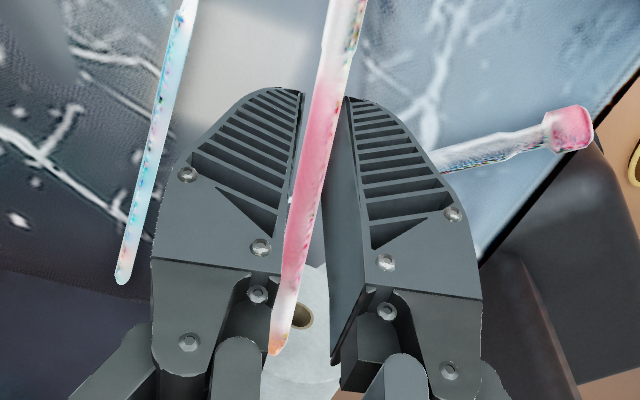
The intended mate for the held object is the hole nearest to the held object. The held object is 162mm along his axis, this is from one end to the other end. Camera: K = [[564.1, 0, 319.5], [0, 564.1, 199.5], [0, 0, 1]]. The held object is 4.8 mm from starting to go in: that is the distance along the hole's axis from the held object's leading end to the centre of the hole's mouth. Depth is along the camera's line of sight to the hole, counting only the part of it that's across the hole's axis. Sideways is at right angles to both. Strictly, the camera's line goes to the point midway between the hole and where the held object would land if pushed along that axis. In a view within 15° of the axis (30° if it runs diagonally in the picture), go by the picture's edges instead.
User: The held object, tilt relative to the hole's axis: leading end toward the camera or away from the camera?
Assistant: toward
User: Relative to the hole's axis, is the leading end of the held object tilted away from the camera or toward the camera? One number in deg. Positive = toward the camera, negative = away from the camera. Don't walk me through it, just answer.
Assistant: 6
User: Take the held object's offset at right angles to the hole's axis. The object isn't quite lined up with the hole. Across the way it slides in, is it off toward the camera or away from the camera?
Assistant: toward
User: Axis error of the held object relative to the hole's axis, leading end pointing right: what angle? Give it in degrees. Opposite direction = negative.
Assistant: 12
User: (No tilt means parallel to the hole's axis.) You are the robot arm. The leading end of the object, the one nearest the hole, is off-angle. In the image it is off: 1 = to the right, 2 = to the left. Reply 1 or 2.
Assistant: 1
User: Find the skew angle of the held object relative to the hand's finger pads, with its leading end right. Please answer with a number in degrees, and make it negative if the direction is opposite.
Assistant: 0
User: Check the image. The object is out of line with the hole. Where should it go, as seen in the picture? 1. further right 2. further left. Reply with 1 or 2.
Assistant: 1
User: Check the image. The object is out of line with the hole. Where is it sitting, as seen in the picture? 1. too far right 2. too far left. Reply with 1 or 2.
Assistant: 2
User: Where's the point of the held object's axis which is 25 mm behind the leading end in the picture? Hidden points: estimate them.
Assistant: (286, 289)
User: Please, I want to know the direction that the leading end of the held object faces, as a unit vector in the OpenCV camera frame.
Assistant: [-0.19, 0.85, 0.49]
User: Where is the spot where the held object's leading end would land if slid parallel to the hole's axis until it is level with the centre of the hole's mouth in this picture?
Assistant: (268, 359)
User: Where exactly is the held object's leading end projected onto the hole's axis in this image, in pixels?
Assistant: (302, 306)
